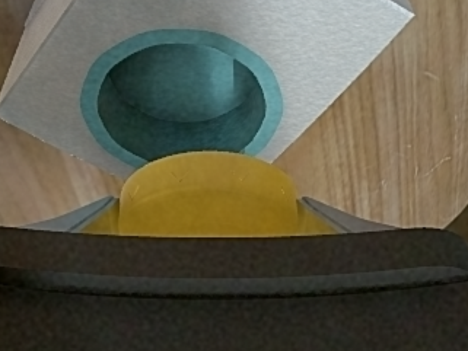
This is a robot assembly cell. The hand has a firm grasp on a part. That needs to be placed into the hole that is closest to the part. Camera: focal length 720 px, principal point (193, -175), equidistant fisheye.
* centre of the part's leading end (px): (209, 203)
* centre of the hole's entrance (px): (181, 109)
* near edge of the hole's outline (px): (182, 42)
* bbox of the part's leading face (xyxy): [120, 150, 297, 246]
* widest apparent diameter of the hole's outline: 169 px
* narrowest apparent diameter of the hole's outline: 123 px
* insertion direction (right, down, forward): [0.02, -0.32, 0.95]
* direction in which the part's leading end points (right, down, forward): [0.01, -0.43, 0.90]
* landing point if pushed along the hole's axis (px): (209, 131)
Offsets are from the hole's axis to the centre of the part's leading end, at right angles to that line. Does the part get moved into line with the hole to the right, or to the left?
left
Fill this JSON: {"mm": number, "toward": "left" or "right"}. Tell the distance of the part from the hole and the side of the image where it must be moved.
{"mm": 7.2, "toward": "left"}
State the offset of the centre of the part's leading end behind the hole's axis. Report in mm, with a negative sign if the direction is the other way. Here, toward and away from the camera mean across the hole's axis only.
7.3
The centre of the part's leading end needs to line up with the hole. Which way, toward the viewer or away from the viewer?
toward
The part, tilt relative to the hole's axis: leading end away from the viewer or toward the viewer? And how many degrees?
toward, 7°
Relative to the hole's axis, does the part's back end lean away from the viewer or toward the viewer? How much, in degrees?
away, 7°
